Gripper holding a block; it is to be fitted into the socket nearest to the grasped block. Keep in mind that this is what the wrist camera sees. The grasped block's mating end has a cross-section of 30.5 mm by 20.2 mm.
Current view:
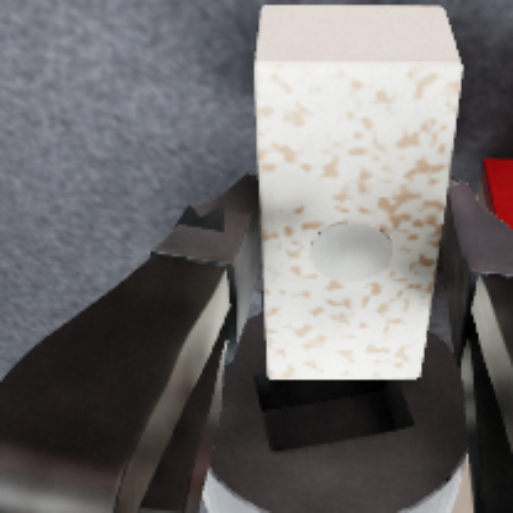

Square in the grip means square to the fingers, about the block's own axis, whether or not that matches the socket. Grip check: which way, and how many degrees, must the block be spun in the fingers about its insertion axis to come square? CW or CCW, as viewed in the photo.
CW 5°
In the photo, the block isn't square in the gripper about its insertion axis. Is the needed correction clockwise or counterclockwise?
Clockwise
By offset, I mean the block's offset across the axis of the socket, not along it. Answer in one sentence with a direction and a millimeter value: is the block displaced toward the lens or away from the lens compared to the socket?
It is displaced 2.8 mm toward the lens.
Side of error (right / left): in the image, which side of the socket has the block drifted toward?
Right
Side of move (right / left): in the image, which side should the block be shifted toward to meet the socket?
Left
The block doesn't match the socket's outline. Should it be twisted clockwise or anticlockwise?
anticlockwise
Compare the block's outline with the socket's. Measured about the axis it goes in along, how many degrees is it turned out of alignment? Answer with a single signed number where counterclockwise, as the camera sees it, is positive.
-12 degrees
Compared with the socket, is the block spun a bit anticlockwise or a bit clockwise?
clockwise
